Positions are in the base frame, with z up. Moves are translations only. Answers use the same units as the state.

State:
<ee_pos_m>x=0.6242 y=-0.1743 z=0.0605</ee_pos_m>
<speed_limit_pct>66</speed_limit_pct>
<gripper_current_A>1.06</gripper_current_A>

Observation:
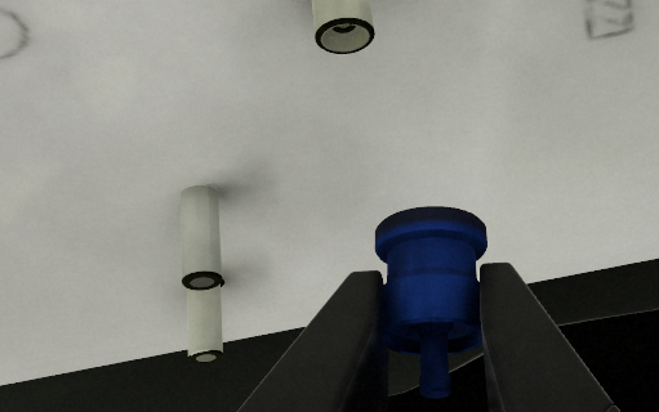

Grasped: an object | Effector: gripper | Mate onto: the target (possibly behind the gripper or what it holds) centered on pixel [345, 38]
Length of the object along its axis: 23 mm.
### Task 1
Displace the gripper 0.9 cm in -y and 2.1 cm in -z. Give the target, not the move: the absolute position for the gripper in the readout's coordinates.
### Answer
x=0.6242 y=-0.1833 z=0.0395
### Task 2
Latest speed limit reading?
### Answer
66%
